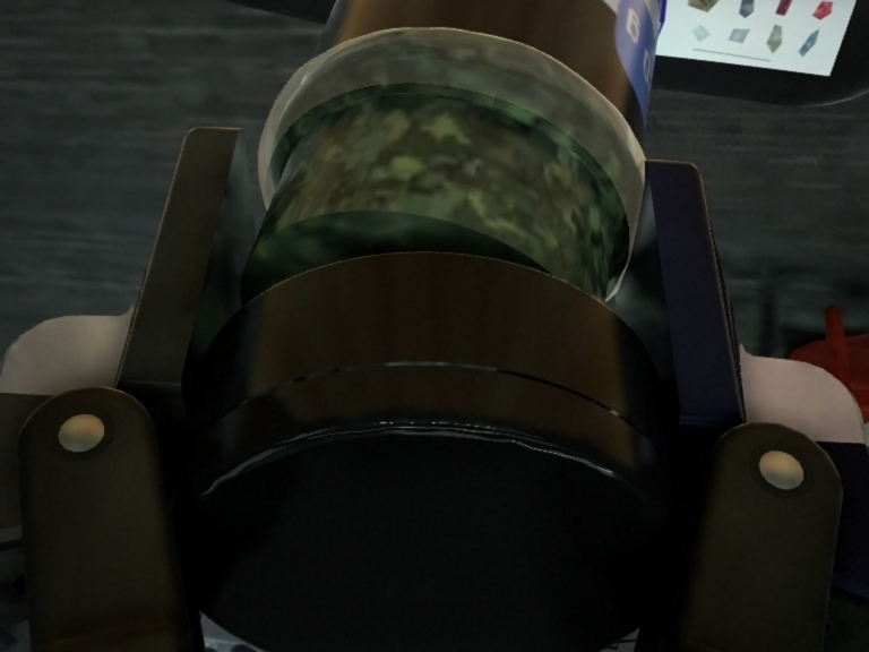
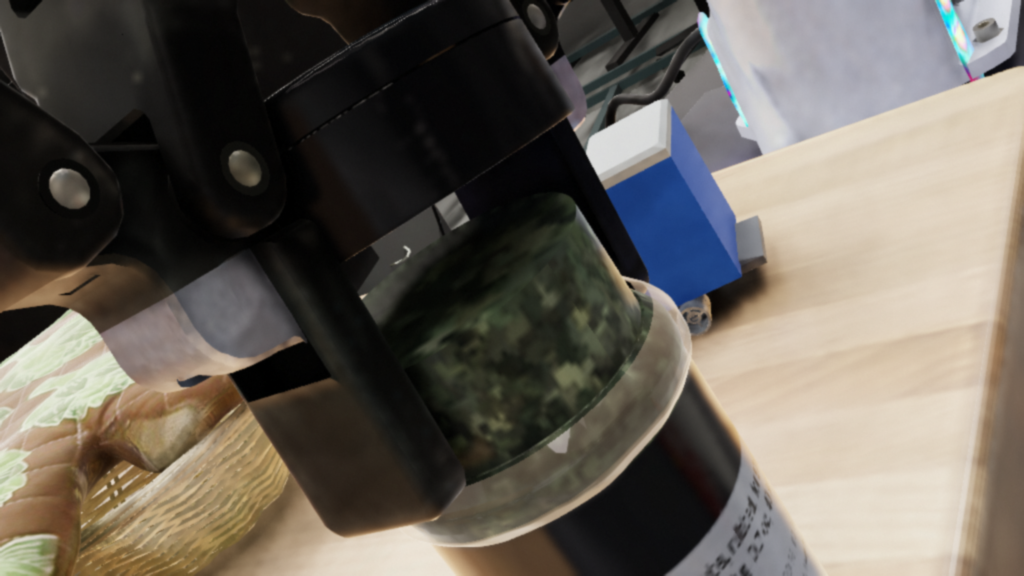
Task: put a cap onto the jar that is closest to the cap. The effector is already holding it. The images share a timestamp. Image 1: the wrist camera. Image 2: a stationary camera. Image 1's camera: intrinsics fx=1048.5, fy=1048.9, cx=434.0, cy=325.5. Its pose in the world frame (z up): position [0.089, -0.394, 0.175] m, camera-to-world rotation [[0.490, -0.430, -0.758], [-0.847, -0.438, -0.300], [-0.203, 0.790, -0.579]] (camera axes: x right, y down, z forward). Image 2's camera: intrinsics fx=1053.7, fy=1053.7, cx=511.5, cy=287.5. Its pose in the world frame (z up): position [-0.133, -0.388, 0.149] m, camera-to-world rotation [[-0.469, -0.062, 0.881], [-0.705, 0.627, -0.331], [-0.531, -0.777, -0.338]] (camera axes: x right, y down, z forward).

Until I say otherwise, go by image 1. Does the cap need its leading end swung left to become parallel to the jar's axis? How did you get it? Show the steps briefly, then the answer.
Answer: Leading end at [428, 416]
10 mm back along its center line: [426, 494]
If it were straight, that would be at [408, 498]
The difference has a component of 16.2 px right
At about 9.75 px/mm, that's 16.2 / 9.75 = 1.7 mm
Its tail end leans asin(1.7 / 10) = 10° that way, so its leading end points left
Answer: no

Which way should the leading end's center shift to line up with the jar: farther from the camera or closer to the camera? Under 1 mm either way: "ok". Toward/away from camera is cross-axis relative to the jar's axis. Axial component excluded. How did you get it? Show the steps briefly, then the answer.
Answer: Image 1: leading end at [428, 416], jar at [415, 336]
Image 2: leading end at [417, 210], jar at [443, 283]
Let g be the gap along the axis, d the offset away from image 1's camera, and s the offset to the right in image 1
s ≈ 3.6 mm
In image 1 it looks 8.0 mm out along the axis: 0.82 g + 0.57 d - 0.01 s = 8.0
In image 2 it looks 10.0 mm out along the axis: 0.95 g - 0.23 d + 0.19 s = 10.0
Solving: g = 9.8 mm, d = 0.0 mm
Answer: ok

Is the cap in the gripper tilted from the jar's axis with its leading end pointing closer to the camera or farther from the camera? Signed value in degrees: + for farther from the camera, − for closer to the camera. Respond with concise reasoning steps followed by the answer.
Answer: If it were straight, the cap would be seen about 60° from end-on
It's seen about 52° from end-on
Its tail end leans 60 - 52 = 8° closer to the camera, so its leading end points farther from the camera
Answer: 8
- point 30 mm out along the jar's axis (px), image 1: [349, 581]
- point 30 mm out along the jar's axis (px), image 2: [310, 96]
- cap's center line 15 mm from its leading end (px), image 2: [355, 113]
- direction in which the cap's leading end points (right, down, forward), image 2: [0.53, 0.84, 0.13]
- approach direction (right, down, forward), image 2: [0.53, 0.78, 0.34]
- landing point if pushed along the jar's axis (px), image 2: [457, 267]
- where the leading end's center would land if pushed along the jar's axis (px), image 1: [446, 344]

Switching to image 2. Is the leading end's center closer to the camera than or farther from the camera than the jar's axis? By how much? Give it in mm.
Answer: farther, 2.3 mm
